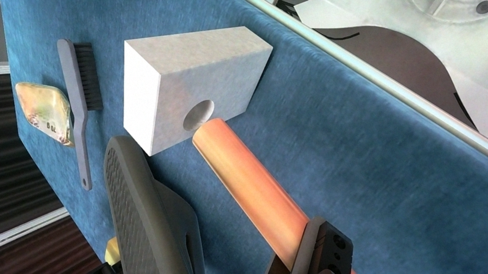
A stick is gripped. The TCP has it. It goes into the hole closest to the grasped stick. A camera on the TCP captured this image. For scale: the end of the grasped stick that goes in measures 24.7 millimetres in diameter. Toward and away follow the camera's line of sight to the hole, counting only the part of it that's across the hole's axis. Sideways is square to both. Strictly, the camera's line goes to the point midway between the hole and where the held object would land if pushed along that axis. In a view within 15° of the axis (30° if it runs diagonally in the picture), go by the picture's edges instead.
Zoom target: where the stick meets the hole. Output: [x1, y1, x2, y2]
[130, 30, 350, 250]
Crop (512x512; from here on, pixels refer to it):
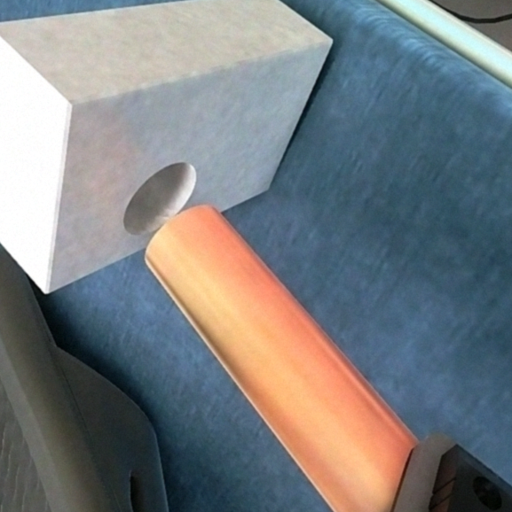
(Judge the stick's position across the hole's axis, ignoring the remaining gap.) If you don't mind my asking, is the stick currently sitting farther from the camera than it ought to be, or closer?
farther
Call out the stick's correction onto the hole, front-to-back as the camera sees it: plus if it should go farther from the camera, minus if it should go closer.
-3 mm
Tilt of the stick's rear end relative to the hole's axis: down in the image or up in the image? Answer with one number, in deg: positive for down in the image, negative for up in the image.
+6
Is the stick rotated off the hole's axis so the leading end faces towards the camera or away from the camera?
Away
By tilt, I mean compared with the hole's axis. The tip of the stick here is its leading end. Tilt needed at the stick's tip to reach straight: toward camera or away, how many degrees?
Toward, 2°
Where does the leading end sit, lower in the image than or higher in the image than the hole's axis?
Lower
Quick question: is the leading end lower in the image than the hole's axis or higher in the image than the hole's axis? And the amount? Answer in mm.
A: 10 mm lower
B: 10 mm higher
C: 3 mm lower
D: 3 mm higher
C
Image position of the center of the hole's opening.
(161, 199)
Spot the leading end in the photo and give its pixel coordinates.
(181, 236)
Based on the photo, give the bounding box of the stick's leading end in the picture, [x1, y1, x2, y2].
[143, 203, 217, 267]
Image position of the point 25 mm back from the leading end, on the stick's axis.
(236, 302)
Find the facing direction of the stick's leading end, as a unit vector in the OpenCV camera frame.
[-0.61, -0.70, 0.36]
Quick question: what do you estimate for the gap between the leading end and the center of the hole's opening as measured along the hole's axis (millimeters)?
11
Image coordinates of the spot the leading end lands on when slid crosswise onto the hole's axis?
(187, 224)
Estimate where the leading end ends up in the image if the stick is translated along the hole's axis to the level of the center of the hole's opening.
(156, 211)
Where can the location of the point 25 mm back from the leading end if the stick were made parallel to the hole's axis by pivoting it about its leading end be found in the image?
(244, 297)
